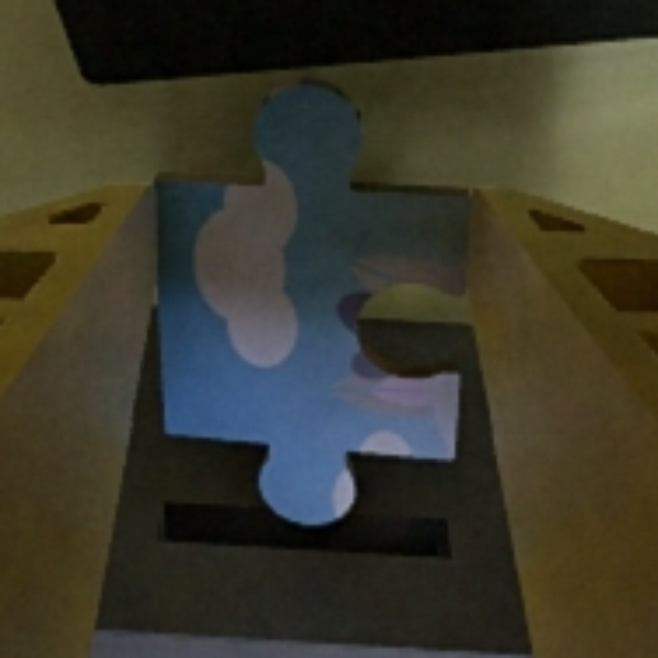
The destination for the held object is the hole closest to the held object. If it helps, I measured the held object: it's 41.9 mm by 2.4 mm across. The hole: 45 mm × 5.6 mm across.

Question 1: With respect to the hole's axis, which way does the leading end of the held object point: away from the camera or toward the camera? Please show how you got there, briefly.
If it were straight, the held object would be seen about 26° from end-on
It's seen about 40° from end-on
Its rear end leans 40 - 26 = 14° away from the camera, so its leading end points toward the camera
Answer: toward

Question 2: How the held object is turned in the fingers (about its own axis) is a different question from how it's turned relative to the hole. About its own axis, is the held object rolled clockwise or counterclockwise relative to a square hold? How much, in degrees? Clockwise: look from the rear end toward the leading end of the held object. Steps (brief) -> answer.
Across its leading end, its midline runs from (279, 513) to (335, 519)
Square in the fingers, that would run from (278, 516) to (335, 516)
So it's rolled about 6° clockwise
Answer: clockwise, 6 degrees

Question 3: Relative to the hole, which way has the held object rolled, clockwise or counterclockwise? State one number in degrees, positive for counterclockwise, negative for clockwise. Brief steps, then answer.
Across its leading end, its midline runs from (279, 513) to (335, 519)
Matched to the hole, that would run from (278, 515) to (335, 517)
So it's rolled about 5° clockwise
Answer: -5

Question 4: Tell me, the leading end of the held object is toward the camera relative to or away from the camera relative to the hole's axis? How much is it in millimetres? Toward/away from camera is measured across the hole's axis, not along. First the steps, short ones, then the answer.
Leading end at (307, 516), hole at (304, 529)
Gap along the axis ≈ 4.7 mm
Pushed straight in, it lands at (305, 532)
Its miss has a component of 2.8 px toward the camera
Scale that way ≈ 7.18 px/mm
Offset = 2.8 / 7.18 = 0.4 mm
Answer: toward, 0.4 mm
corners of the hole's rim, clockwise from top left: (163, 501), (446, 518), (452, 559), (156, 541)
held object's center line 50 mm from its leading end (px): (308, 222)
